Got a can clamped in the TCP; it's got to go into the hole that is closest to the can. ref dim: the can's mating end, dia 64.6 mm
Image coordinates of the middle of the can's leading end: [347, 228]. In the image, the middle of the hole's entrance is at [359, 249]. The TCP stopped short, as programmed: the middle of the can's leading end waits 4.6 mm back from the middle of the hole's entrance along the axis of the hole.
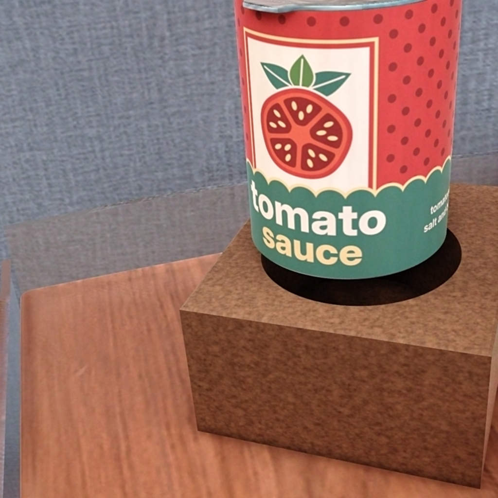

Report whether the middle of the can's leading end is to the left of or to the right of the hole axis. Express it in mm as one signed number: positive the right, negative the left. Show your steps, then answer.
Bottom at [347, 228], hole at [359, 249]
Gap along the axis ≈ 4.6 mm
Pushed straight in, it lands at [347, 240]
Its miss has a component of 11.5 px to the left
Scale that way ≈ 3.02 px/mm
Offset = 11.5 / 3.02 = 3.8 mm
Final answer: -3.8

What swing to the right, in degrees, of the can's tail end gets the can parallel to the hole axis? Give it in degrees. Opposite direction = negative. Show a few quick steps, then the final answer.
Bottom at [347, 228]
50 mm back along its center line: [346, 84]
If it were straight, that would be at [343, 84]
The difference has a component of 2.7 px to the right
At about 3.33 px/mm, that's 2.7 / 3.33 = 0.8 mm
Its tail end leans asin(0.8 / 50) = 1° that way, so its bottom points to the left
Final answer: -1

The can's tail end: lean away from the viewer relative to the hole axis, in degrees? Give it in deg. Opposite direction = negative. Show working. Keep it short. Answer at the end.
If it were straight, the can would be seen about 61° from end-on
It's seen about 61° from end-on
Its tail end leans 61 - 61 = 0°
Final answer: 0

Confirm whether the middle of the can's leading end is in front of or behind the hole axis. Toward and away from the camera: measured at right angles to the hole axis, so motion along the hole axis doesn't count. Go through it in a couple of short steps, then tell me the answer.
Bottom at [347, 228], hole at [359, 249]
Gap along the axis ≈ 4.6 mm
Pushed straight in, it lands at [347, 240]
Its miss has a component of 9.2 px away from the viewer
Scale that way ≈ 1.51 px/mm
Offset = 9.2 / 1.51 = 6.1 mm
Final answer: Behind
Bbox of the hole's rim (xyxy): [261, 204, 461, 306]
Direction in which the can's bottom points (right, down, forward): [0.07, 0.86, 0.50]
